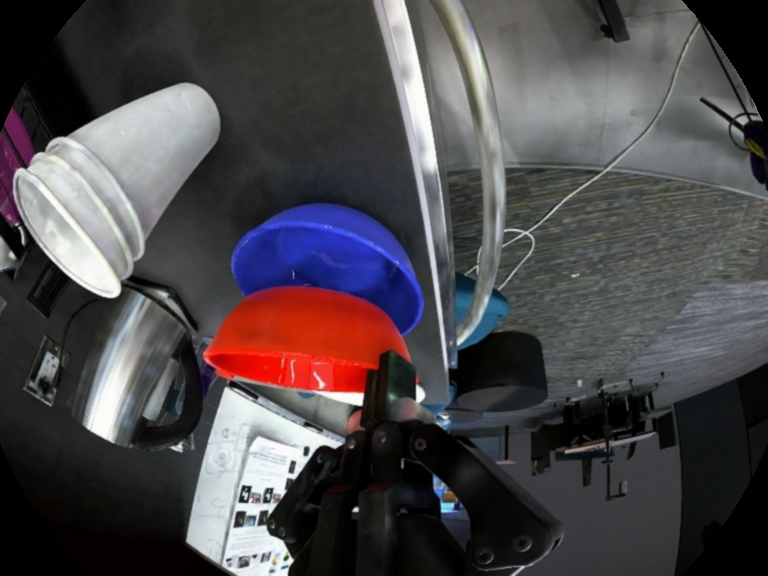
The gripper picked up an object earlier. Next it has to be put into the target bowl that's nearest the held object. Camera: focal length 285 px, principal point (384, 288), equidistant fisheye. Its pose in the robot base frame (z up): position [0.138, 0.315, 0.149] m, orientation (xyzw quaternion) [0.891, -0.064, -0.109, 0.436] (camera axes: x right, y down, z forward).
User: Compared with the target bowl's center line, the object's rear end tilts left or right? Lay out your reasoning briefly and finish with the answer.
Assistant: Leading end at (316, 317)
30 mm back along its center line: (311, 359)
If it were straight, that would be at (304, 356)
The difference has a component of 7.7 px right
At about 1.51 px/mm, that's 7.7 / 1.51 = 5.1 mm
Its rear end leans asin(5.1 / 30) = 10° that way, so its leading end points left
Answer: Right
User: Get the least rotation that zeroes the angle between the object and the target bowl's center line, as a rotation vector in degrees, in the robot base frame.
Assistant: [-11, -4, 0]
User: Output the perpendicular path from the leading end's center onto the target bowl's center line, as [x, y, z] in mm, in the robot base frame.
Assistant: [3.8, 5.1, 0.0]
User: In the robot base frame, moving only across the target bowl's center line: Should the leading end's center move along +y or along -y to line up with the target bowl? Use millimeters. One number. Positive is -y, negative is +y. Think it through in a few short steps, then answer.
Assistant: Move right ≈ 0.5 mm, along [0.85, -0.53, 0.00]
Move farther from the camera ≈ -6.4 mm, along [-0.53, -0.85, 0.00]
y: 0.5 × -0.53 + -6.4 × -0.85 = 5.2 mm
Answer: -5.2
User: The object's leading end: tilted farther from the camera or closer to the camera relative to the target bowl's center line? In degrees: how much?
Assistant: Closer, 7°
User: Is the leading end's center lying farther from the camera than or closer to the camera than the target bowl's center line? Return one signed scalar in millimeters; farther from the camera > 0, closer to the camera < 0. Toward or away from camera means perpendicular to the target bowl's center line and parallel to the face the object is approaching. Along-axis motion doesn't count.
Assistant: +6.4
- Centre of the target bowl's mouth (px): (322, 300)
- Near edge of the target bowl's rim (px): (343, 235)
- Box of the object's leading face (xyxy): [245, 283, 388, 338]
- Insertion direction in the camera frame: [0.14, -0.79, 0.60]
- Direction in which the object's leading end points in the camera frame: [0.02, -0.89, 0.45]
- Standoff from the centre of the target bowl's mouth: 10.9 mm
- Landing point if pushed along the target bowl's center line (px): (320, 304)
